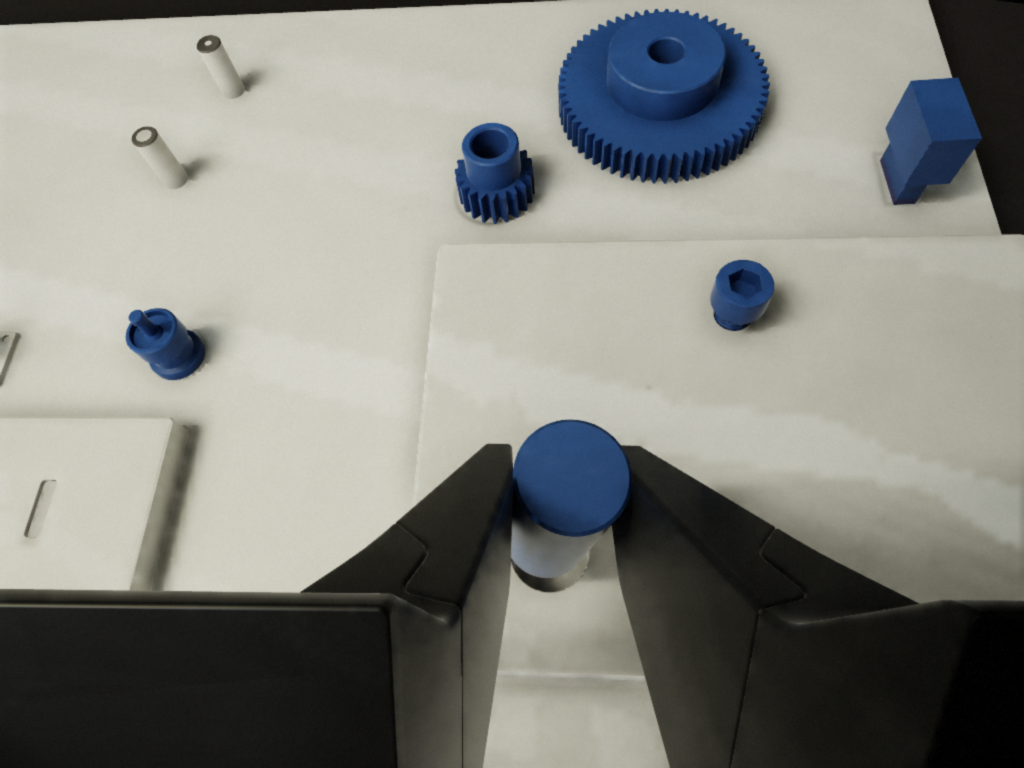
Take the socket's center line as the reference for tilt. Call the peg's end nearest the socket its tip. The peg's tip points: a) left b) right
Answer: a
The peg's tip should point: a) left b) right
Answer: b
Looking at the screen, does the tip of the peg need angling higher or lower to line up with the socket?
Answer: Lower
